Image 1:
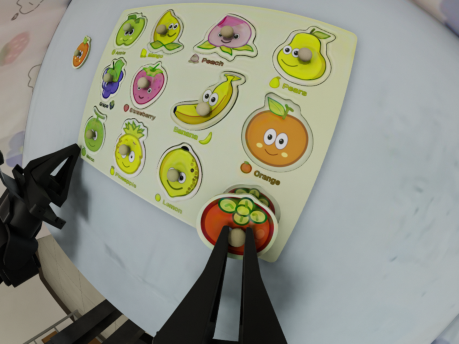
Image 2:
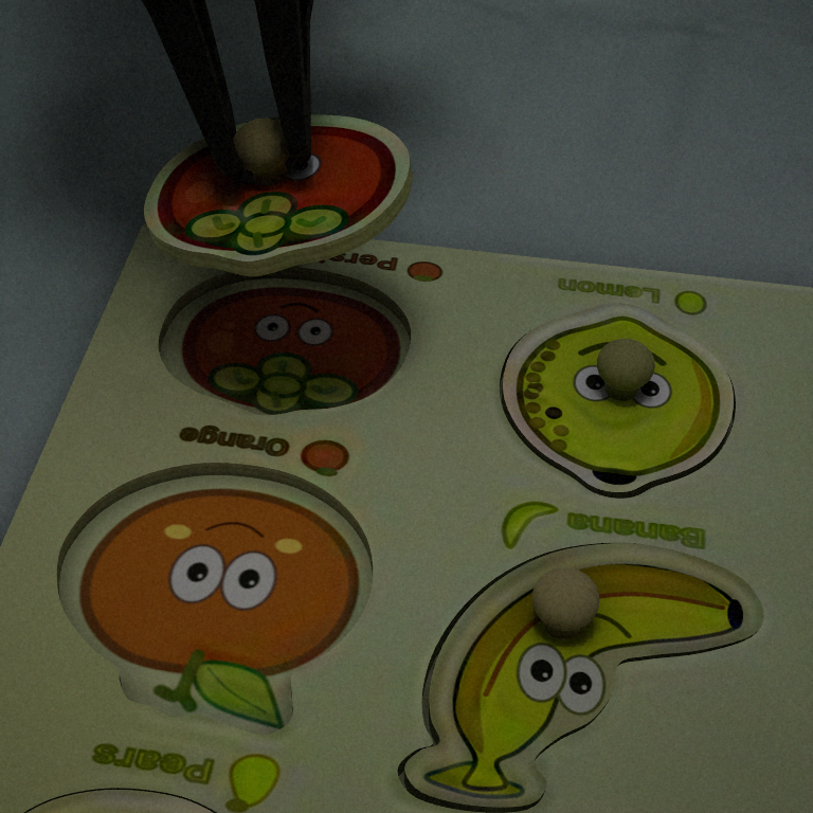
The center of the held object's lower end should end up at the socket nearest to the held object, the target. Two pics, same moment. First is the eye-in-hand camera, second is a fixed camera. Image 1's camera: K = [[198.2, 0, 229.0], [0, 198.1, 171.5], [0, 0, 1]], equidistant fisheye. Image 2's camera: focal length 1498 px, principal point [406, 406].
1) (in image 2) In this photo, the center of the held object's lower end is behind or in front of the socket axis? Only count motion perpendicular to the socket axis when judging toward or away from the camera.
in front

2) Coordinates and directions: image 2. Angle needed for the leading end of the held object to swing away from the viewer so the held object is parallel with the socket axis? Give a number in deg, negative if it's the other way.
1
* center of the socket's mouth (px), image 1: [248, 212]
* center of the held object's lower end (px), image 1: [236, 226]
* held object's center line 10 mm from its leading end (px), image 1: [235, 232]
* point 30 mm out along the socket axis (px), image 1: [239, 224]
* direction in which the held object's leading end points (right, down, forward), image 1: [0.10, -0.14, 0.99]
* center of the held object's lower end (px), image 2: [280, 198]
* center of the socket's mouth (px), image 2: [285, 335]
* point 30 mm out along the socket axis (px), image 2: [280, 226]
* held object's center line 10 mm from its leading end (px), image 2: [269, 157]
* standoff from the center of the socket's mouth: 38.7 mm
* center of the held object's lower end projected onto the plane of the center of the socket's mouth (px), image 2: [286, 341]
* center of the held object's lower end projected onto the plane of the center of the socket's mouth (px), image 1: [248, 210]
